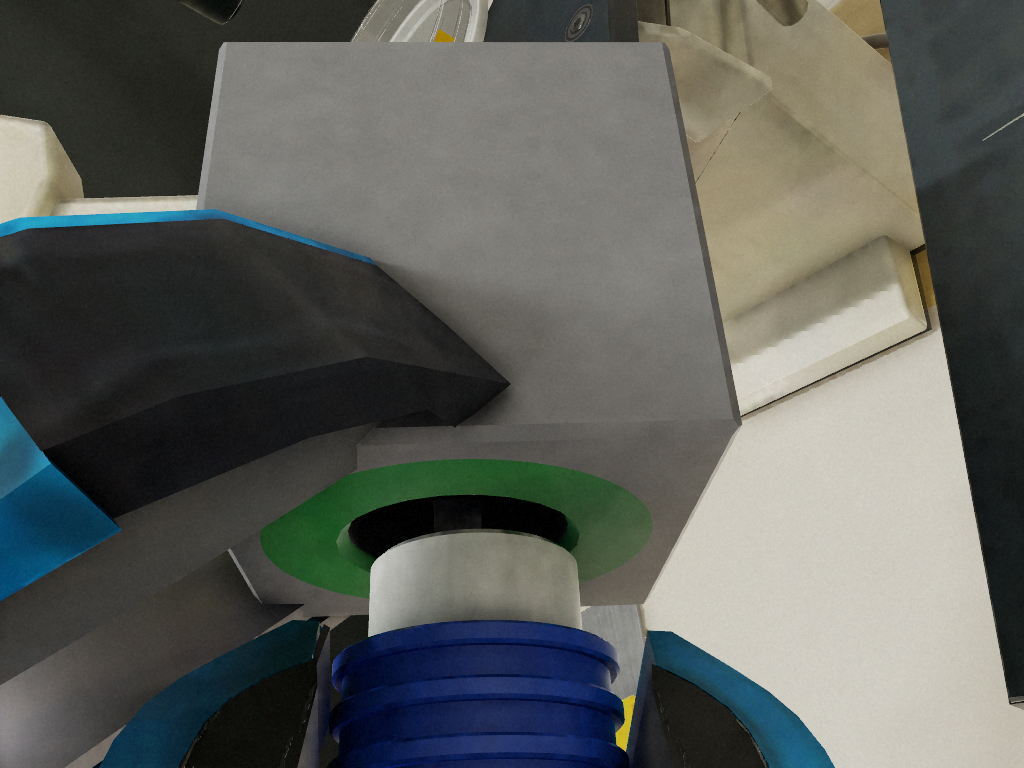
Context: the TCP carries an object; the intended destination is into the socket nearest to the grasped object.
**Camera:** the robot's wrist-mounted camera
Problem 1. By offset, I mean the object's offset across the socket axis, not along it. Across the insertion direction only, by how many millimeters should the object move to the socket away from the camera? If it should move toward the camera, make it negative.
-7.3 mm
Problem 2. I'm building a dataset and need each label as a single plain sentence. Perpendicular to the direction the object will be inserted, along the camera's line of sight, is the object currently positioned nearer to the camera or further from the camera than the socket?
It is positioned further from the camera.
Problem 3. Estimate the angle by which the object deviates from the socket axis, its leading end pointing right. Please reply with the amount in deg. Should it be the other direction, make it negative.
1
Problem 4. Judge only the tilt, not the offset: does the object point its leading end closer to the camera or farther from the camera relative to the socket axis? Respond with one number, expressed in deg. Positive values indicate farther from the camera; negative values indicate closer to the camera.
1
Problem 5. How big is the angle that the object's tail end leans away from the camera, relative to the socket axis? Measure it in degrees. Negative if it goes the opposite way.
-1
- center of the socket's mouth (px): [457, 542]
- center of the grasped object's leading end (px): [474, 566]
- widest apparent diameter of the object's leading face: 206 px
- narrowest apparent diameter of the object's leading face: 73 px
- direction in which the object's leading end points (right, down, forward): [-0.04, -0.86, 0.52]
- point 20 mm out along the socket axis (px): [462, 677]
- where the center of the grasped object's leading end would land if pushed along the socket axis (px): [473, 558]
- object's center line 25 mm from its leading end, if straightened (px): [482, 733]
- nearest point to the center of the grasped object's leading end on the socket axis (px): [458, 550]
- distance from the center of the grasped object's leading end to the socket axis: 7.7 mm
